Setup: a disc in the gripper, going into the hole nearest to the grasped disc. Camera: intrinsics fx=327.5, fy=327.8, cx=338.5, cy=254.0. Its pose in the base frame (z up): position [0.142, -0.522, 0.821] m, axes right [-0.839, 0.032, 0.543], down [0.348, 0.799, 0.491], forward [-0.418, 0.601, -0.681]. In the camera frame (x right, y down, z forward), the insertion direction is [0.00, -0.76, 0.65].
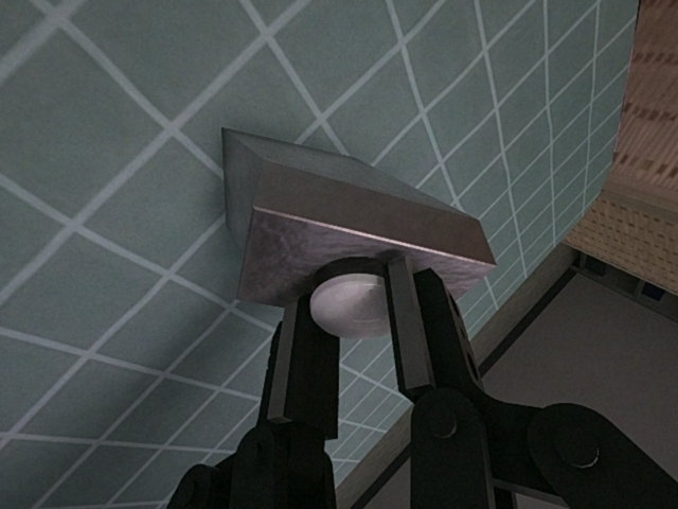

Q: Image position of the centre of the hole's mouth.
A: (356, 285)

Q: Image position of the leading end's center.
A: (358, 292)

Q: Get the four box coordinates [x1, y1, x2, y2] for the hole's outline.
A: [311, 256, 402, 309]

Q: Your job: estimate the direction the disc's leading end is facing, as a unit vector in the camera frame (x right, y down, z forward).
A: [0.03, -0.70, 0.71]

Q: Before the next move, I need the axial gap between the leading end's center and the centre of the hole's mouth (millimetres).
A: 4.5

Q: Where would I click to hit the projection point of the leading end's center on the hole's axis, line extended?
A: (357, 297)

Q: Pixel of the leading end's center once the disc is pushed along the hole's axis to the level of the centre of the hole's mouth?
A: (357, 281)

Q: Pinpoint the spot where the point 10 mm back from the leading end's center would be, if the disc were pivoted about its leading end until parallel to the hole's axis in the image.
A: (359, 321)

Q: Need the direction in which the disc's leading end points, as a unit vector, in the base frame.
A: [-0.57, -0.13, -0.81]

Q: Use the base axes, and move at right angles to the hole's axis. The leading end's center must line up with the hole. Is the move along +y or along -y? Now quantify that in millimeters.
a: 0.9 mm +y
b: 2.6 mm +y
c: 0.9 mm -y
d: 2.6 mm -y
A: b

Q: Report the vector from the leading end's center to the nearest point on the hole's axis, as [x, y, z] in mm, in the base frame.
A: [0.0, 2.6, -0.7]

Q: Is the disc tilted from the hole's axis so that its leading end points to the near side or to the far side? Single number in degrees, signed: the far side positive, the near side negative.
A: +5

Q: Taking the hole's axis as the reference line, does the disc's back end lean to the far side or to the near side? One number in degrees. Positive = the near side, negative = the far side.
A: +5

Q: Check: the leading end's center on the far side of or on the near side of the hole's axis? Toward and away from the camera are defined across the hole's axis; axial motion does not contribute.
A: Near side

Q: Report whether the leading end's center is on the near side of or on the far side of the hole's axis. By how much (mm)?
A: 2.6 mm to the near side
